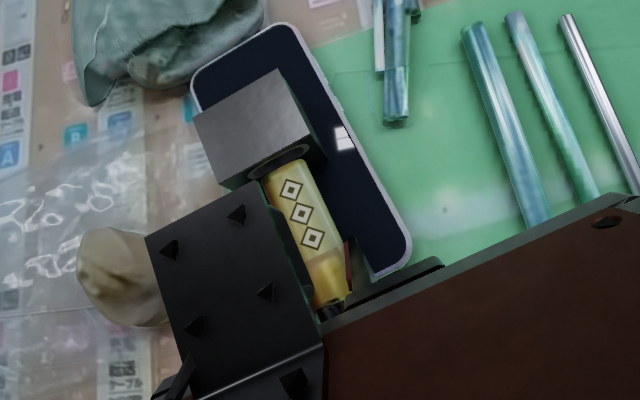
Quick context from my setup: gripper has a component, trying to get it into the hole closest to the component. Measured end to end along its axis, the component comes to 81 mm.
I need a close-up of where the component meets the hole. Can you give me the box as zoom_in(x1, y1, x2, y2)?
zoom_in(190, 90, 470, 370)
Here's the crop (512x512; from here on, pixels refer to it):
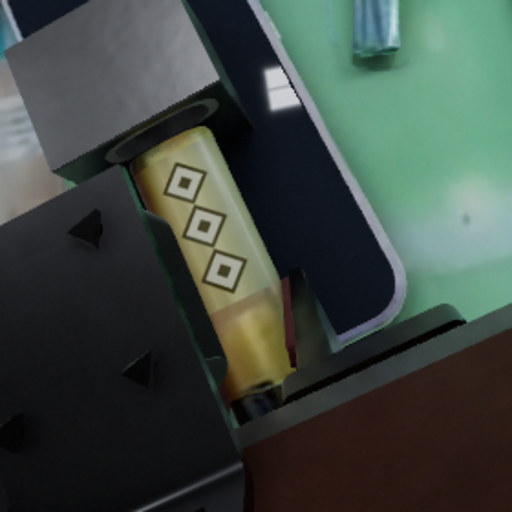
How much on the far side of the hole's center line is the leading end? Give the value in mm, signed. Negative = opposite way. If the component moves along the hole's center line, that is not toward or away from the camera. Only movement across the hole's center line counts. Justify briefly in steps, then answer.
Leading end at [168, 145], hole at [162, 131]
Gap along the axis ≈ 1.7 mm
Pushed straight in, it lands at [165, 139]
Its miss has a component of 8.8 px farther from the camera
Scale that way ≈ 1.55 px/mm
Offset = 8.8 / 1.55 = 5.7 mm
Answer: 5.7
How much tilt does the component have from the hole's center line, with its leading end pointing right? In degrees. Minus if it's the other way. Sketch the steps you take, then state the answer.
Leading end at [168, 145]
50 mm back along its center line: [244, 317]
If it were straight, that would be at [246, 315]
The difference has a component of 2.1 px left
At about 4.03 px/mm, that's 2.1 / 4.03 = 0.5 mm
Its tail end leans asin(0.5 / 50) = 1° that way, so its leading end points right
Answer: 1
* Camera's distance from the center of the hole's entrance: 17.9 cm
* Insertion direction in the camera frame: [-0.42, -0.86, 0.28]
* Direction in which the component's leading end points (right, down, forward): [-0.41, -0.88, 0.24]
